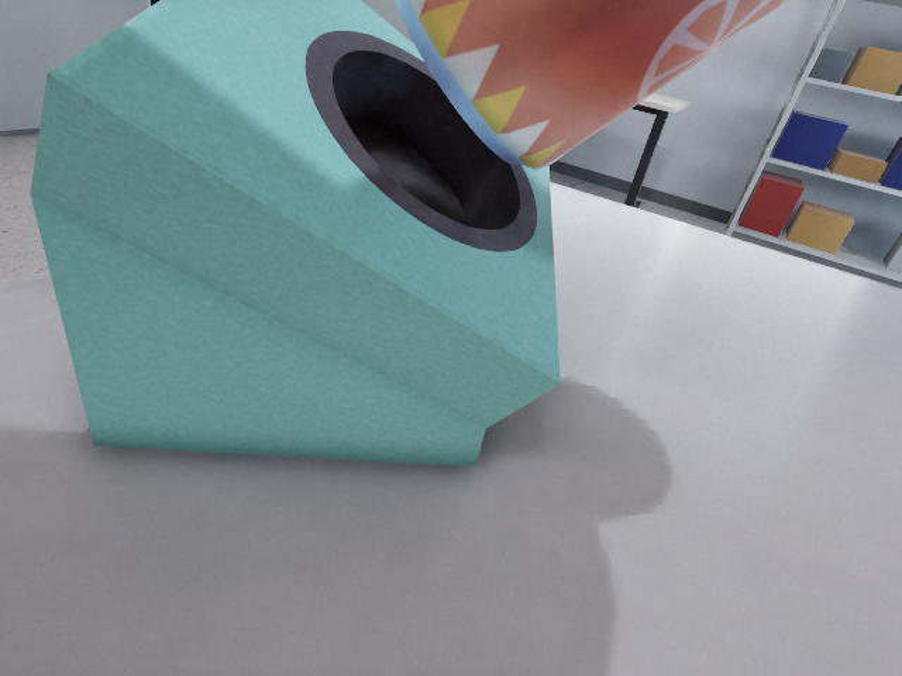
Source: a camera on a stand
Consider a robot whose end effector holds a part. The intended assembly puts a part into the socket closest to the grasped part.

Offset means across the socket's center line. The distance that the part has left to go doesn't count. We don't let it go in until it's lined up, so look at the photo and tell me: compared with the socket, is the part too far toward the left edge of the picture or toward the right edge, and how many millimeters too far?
Toward the left edge, 5.2 mm

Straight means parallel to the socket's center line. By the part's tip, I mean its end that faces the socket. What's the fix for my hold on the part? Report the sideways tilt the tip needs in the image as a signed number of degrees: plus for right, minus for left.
13°

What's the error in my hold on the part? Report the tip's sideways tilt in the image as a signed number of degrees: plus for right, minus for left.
-13°

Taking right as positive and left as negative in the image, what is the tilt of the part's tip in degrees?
-13°

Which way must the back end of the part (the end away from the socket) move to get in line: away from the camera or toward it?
Toward it

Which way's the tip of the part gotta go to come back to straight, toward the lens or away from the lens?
Away
